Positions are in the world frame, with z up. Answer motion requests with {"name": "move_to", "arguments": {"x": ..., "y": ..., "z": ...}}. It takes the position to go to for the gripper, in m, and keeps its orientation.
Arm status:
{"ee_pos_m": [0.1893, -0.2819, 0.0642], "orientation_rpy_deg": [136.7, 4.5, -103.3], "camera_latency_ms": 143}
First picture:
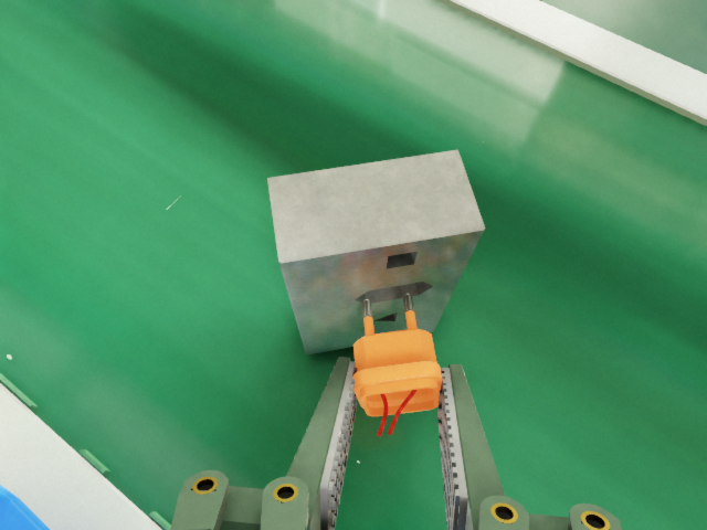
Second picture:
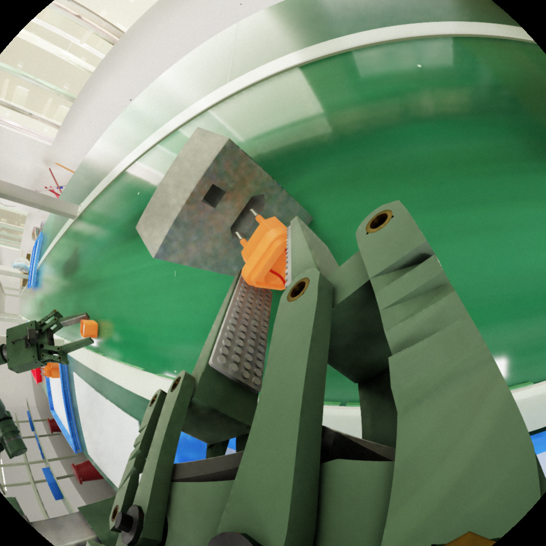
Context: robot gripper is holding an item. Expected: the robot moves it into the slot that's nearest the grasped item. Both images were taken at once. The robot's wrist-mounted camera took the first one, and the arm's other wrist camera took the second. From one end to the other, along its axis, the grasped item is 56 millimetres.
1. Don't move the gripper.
{"name": "move_to", "arguments": {"x": 0.1893, "y": -0.2819, "z": 0.0642}}
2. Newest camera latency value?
143 ms
